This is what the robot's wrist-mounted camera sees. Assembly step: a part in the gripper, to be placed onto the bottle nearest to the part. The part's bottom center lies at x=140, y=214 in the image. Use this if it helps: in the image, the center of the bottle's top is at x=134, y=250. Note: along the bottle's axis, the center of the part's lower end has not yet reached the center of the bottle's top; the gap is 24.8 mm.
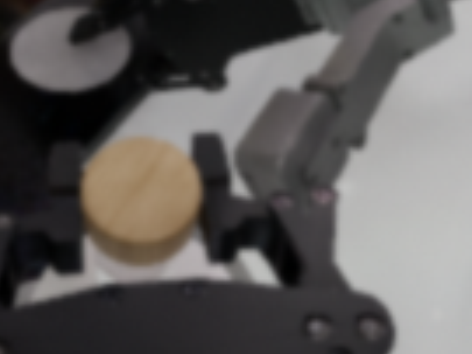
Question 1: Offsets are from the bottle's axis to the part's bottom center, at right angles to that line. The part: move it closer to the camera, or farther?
Farther
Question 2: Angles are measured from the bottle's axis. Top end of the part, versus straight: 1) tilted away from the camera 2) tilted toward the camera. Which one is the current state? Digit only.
2
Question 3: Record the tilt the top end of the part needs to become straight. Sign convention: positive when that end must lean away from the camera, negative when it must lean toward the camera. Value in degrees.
9°
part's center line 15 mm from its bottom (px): x=141, y=189
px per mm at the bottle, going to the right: 3.4
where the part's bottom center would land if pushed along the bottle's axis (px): x=140, y=259
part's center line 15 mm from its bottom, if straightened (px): x=140, y=181
